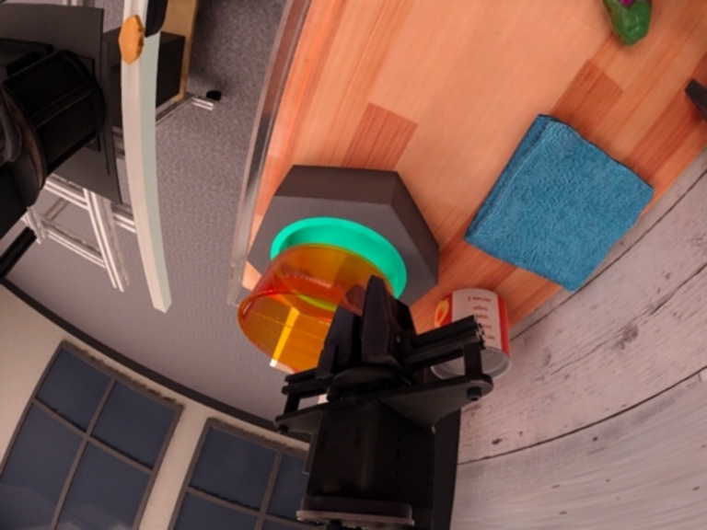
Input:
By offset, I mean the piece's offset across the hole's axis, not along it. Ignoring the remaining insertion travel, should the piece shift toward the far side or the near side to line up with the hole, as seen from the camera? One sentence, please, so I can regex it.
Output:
It should shift toward the far side.
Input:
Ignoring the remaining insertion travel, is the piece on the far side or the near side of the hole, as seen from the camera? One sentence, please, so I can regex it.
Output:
It is on the near side.
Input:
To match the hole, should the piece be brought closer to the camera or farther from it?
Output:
Farther
